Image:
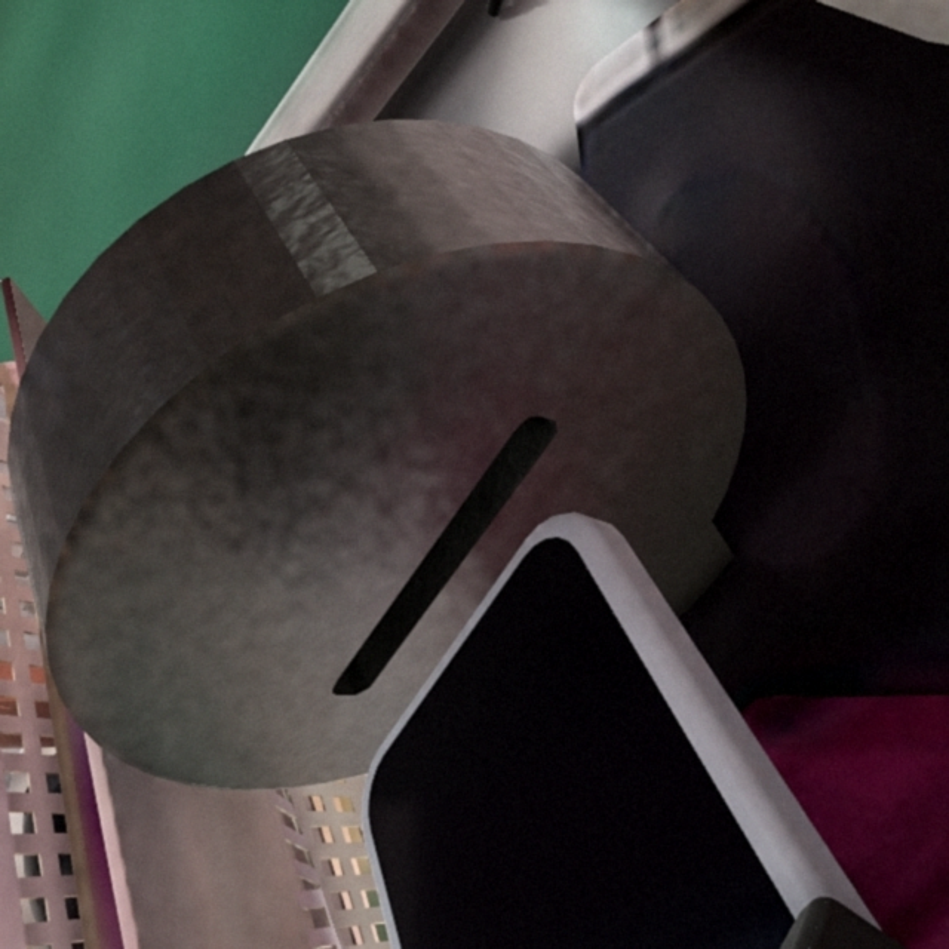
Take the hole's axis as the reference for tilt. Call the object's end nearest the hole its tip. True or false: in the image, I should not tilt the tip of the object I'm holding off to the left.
False

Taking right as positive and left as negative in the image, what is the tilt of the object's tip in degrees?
5.1°

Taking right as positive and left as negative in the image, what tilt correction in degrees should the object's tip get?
-5.1°

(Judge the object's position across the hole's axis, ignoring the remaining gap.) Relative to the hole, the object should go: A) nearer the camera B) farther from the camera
B

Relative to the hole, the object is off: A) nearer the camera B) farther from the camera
A

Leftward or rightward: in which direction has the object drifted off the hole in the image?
Leftward

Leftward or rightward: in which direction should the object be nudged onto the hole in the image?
Rightward

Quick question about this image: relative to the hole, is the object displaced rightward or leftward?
It's displaced leftward.

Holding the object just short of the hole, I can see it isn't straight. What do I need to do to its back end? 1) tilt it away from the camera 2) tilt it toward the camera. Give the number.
1

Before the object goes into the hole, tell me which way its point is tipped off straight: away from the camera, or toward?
Away

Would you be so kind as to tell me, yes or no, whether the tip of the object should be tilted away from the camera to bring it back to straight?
No
